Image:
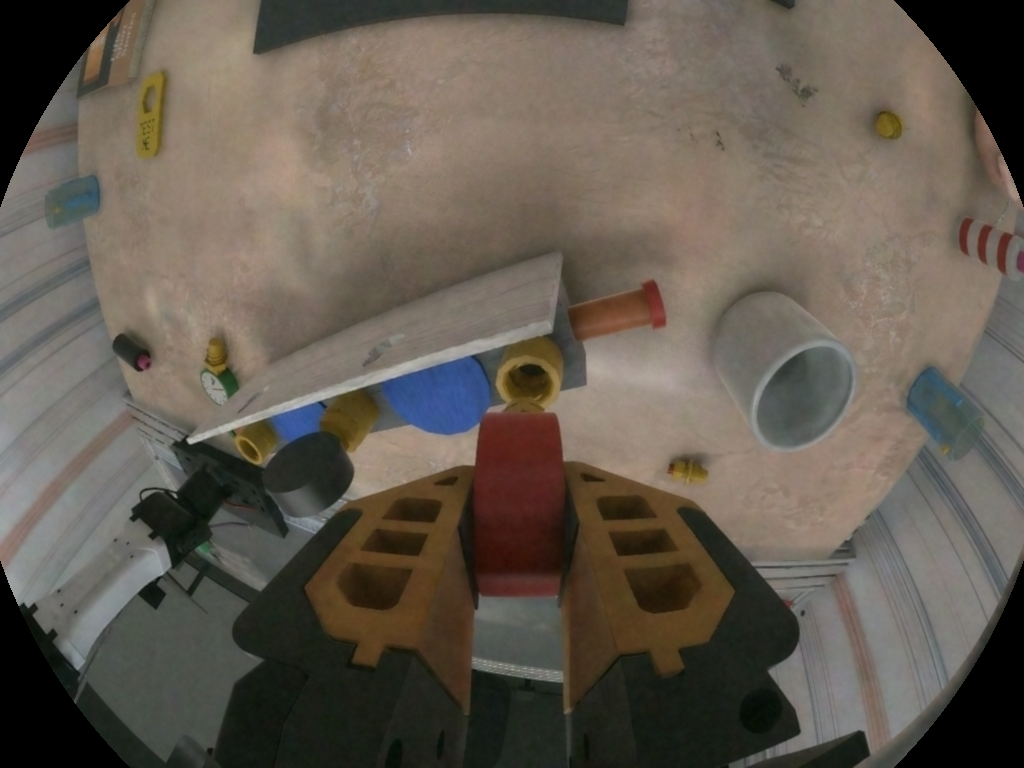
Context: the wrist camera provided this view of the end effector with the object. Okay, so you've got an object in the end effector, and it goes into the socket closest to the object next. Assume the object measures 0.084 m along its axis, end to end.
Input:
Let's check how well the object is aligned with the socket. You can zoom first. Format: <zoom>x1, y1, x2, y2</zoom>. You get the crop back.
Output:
<zoom>440, 300, 660, 520</zoom>
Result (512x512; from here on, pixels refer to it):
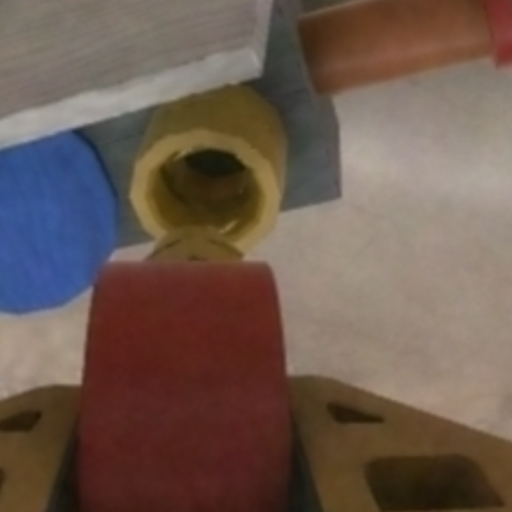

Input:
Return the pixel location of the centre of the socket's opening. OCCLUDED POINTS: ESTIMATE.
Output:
(204, 197)

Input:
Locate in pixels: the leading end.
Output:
(193, 261)

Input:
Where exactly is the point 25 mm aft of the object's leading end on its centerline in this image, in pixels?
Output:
(193, 330)

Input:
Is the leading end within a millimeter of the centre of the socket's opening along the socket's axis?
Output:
No

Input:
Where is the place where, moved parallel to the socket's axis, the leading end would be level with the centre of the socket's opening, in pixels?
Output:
(207, 198)

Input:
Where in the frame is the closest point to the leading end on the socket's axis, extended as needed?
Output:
(190, 261)

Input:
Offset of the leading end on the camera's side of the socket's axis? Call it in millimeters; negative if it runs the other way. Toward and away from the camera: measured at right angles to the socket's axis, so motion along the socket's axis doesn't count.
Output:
0.0

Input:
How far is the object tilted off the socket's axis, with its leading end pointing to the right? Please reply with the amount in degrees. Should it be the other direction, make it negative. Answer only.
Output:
-5

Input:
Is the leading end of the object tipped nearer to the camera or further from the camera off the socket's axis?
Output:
Further

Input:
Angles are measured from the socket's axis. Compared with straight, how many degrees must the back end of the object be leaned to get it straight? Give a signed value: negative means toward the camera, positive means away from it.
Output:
+14°
